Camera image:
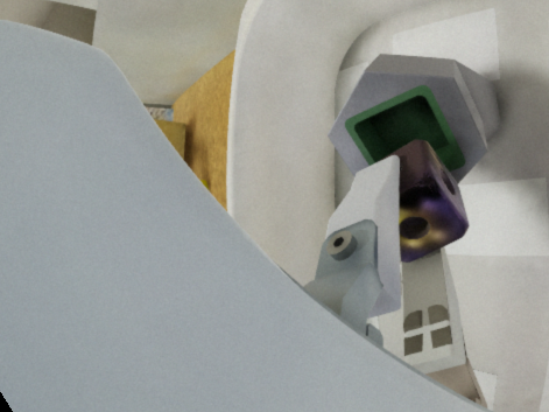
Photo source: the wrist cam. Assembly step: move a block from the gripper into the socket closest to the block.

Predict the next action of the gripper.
Swing the block's tail end 9 deg left and 2 deg to the far side, pivoting on its leading end. Turn it 6 deg clockwise, as seen from its tail end. Move the block 6.5 mm left and 11.7 mm to the near side. Then guide it straight in.

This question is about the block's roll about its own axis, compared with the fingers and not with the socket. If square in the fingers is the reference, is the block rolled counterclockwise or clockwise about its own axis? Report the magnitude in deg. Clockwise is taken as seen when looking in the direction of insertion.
6 deg counterclockwise

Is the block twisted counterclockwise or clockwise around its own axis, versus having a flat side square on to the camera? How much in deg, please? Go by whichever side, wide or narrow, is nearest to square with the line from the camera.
30 deg counterclockwise
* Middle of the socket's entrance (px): [405, 143]
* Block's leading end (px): [410, 178]
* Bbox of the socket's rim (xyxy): [351, 92, 458, 186]
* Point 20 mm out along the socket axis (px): [398, 165]
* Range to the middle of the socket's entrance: 15.5 cm
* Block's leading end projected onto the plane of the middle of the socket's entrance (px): [413, 166]
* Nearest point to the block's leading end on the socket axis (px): [402, 154]
